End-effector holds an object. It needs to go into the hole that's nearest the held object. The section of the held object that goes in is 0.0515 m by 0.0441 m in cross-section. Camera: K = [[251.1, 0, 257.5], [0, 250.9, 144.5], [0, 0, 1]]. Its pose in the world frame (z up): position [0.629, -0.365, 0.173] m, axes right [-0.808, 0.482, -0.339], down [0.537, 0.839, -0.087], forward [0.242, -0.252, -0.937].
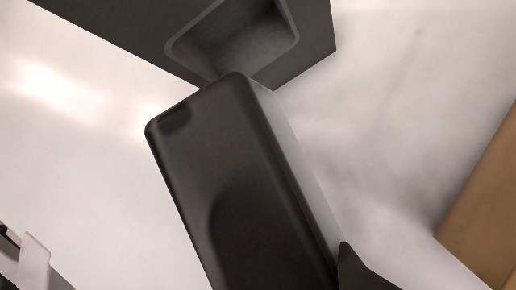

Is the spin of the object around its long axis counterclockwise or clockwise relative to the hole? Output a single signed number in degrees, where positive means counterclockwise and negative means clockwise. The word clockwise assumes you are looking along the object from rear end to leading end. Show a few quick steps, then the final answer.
Across its leading end, its midline runs from (177, 125) to (254, 79)
Matched to the hole, that would run from (177, 125) to (254, 79)
So it's rolled about 0°
Final answer: 0
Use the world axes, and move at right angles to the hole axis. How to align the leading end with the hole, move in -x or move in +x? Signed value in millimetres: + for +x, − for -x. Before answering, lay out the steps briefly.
Move right ≈ 22.9 mm, along [-0.97, 0.06, -0.24]
Move away from the camera ≈ 6.7 mm, along [0.24, -0.01, -0.97]
x: 22.9 × -0.97 + 6.7 × 0.24 = -20.6 mm
Final answer: -20.6
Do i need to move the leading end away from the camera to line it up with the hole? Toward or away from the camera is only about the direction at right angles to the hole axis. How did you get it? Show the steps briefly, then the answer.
Leading end at (214, 103), hole at (241, 44)
Gap along the axis ≈ 23.6 mm
Pushed straight in, it lands at (193, 59)
Its miss has a component of 9.2 px towards the camera
Scale that way ≈ 1.36 px/mm
Offset = 9.2 / 1.36 = 6.8 mm
Final answer: Yes
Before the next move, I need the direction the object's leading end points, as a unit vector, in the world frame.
[-0.11, -0.98, 0.16]
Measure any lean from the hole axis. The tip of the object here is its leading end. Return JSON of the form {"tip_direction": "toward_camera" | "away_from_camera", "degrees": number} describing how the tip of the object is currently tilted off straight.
{"tip_direction": "toward_camera", "degrees": 10}
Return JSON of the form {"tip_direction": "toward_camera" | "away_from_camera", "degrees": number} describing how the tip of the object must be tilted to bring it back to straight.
{"tip_direction": "away_from_camera", "degrees": 10}
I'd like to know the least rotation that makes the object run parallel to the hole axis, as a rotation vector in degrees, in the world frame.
[9, -1, 3]
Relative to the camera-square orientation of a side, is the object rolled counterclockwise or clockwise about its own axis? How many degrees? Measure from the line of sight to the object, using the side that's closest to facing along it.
Counterclockwise, 21 degrees
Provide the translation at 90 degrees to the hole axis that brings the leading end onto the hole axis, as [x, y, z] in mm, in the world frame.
[-20.6, 1.2, -12.0]
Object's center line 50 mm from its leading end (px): (265, 211)
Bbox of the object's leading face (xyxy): [138, 64, 269, 125]
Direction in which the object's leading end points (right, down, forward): [-0.43, -0.90, 0.07]
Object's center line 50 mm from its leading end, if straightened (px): (266, 213)
